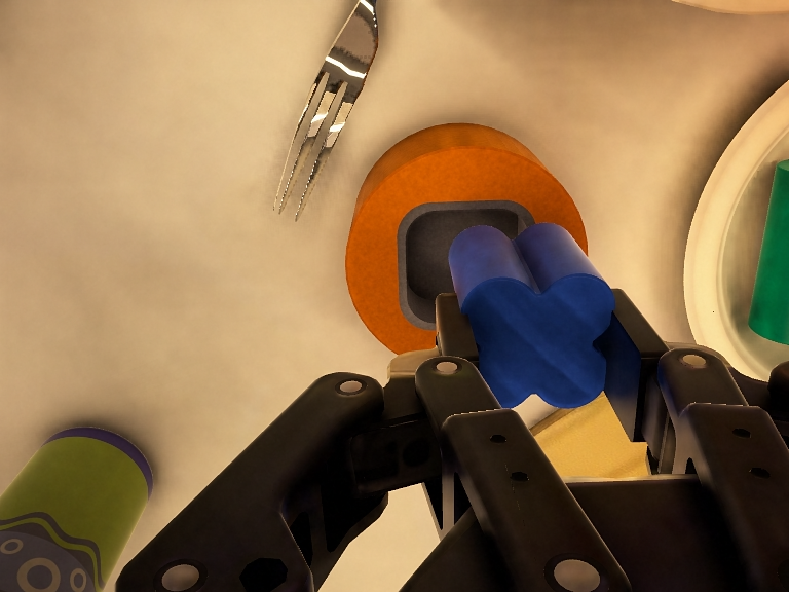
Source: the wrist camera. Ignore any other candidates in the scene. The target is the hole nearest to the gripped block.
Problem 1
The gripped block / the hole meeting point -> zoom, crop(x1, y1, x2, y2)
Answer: crop(320, 90, 640, 410)
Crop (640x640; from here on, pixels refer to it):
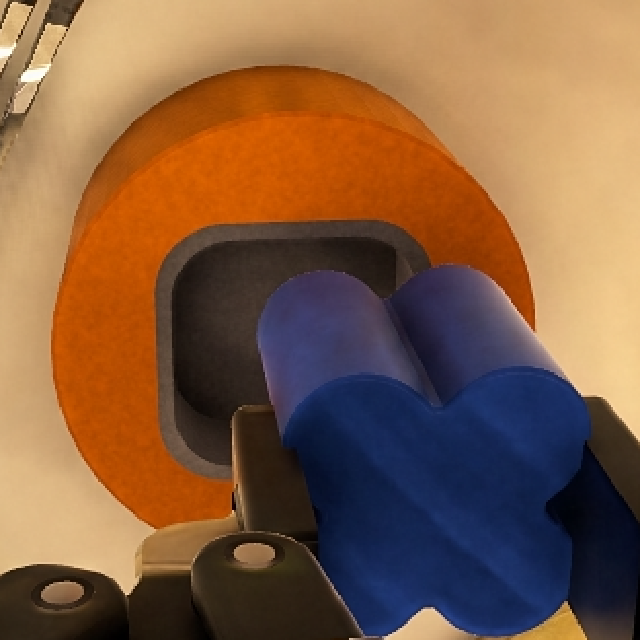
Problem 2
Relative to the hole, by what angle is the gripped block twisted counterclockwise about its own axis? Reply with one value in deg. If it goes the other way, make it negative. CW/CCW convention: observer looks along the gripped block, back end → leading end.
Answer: +1
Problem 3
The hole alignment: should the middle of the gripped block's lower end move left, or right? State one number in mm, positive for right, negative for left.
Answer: -11.1
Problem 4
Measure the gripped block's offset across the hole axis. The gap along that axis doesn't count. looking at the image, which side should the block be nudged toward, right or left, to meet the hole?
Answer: left
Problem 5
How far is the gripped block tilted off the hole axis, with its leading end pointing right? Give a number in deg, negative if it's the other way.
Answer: 0
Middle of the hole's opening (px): [293, 355]
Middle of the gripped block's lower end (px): [381, 384]
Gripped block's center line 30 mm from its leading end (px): [420, 478]
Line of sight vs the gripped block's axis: 25°
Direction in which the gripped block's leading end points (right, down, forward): [0.00, -0.41, 0.91]
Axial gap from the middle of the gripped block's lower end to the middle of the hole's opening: 15.0 mm
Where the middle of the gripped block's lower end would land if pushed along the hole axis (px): [366, 347]
